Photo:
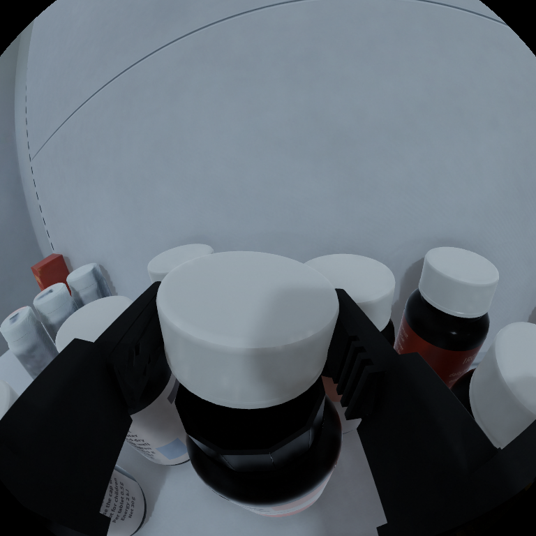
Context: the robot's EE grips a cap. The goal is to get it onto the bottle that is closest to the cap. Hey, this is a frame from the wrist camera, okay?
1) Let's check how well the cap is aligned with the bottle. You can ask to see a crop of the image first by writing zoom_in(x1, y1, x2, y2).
zoom_in(100, 246, 390, 536)
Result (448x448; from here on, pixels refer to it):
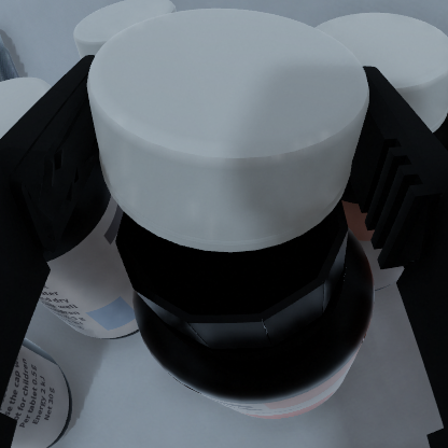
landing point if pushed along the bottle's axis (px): (230, 165)
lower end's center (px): (226, 144)
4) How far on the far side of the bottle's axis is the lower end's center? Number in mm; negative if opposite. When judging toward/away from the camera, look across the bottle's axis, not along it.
12.7
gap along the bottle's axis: 6.0 mm
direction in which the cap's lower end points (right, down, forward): [-0.08, 0.90, 0.42]
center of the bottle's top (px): (227, 217)
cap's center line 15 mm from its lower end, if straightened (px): (211, 80)
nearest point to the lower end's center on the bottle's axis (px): (221, 197)
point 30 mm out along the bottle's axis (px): (188, 78)
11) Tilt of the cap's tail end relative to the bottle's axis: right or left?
right
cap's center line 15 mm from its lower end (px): (228, 79)
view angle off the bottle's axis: 36.7°
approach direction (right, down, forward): [0.11, 0.89, 0.44]
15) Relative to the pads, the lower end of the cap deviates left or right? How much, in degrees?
left, 1.2°
